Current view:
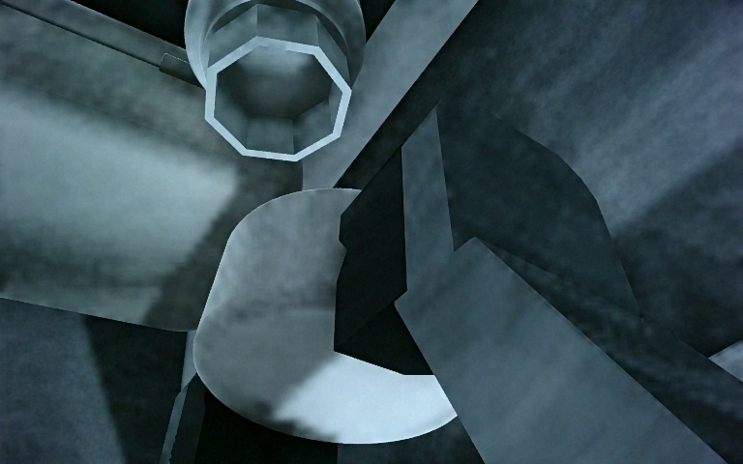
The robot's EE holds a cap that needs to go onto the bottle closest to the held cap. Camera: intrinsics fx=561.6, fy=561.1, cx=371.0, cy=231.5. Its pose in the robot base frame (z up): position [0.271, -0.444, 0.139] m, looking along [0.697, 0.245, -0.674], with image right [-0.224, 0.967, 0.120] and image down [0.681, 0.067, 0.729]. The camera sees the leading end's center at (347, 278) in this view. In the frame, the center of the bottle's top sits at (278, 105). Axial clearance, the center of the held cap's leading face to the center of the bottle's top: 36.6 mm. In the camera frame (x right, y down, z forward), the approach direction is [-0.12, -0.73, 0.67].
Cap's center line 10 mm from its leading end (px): (338, 350)
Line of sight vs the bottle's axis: 34.2 degrees
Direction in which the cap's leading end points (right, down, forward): [0.07, -0.72, 0.70]
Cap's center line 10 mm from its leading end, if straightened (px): (356, 351)
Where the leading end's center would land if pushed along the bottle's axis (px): (327, 104)
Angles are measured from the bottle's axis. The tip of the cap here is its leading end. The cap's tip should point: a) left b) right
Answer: a
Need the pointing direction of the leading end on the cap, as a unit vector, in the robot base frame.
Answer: [-0.02, 0.19, -0.98]
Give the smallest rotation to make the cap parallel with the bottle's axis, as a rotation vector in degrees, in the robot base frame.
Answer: [-11, -1, 0]
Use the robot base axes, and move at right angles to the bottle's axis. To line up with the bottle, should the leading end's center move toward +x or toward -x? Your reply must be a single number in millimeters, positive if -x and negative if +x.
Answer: -1.3
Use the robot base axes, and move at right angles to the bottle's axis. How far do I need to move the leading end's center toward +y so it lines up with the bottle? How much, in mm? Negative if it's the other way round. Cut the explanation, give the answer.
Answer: -7.9
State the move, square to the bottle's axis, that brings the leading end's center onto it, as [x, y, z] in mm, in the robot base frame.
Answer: [1.3, -7.9, 0.0]
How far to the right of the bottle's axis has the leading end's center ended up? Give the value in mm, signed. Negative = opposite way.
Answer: 8.0
